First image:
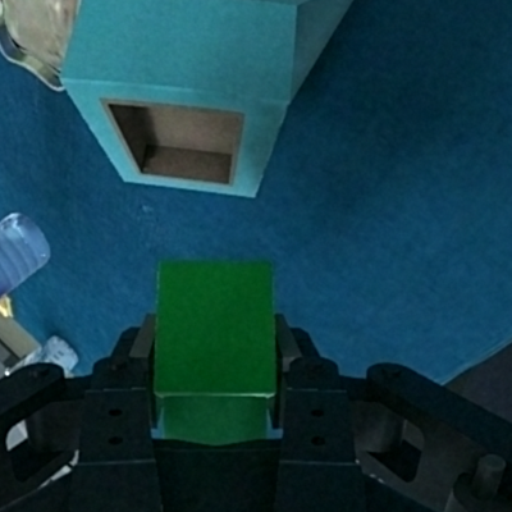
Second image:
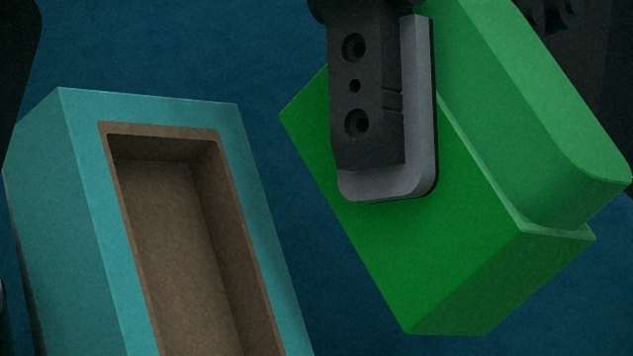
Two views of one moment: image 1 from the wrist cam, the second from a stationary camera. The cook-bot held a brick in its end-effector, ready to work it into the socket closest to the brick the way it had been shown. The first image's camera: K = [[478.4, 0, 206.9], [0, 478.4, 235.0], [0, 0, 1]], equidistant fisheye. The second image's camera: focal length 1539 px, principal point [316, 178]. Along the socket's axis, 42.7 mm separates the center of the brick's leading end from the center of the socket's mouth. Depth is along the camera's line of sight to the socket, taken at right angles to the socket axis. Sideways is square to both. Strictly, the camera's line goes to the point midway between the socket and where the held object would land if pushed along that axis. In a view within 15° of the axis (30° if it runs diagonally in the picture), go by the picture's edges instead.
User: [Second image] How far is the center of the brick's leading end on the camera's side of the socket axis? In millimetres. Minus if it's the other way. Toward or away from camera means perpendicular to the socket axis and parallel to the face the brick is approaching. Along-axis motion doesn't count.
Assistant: -11
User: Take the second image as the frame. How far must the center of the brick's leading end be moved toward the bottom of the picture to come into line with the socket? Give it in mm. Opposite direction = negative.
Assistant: -17
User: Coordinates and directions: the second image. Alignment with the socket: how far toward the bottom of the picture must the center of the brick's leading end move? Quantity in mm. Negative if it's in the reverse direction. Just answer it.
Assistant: -17
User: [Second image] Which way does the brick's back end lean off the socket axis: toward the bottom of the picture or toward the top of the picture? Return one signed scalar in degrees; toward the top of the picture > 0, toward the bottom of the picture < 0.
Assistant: 9
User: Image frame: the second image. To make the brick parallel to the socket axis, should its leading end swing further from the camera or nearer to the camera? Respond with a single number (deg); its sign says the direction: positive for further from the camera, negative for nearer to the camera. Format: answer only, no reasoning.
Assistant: 12
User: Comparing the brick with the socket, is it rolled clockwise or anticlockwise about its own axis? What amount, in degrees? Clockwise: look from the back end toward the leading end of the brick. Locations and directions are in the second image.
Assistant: Anticlockwise, 1°
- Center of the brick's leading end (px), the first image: [214, 291]
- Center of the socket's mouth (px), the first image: [179, 150]
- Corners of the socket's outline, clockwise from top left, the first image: [106, 103], [237, 117], [228, 184], [141, 173]
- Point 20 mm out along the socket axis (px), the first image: [169, 210]
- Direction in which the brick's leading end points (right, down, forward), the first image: [0.01, -0.92, 0.38]
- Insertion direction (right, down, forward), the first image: [0.13, -0.98, 0.16]
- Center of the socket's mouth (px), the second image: [197, 258]
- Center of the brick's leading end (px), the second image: [379, 225]
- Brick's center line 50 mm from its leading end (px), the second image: [534, 78]
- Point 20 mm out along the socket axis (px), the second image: [248, 222]
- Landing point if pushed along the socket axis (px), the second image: [264, 300]
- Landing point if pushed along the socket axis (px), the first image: [231, 167]
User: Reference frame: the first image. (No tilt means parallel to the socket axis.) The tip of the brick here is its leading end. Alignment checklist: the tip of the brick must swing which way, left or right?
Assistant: right
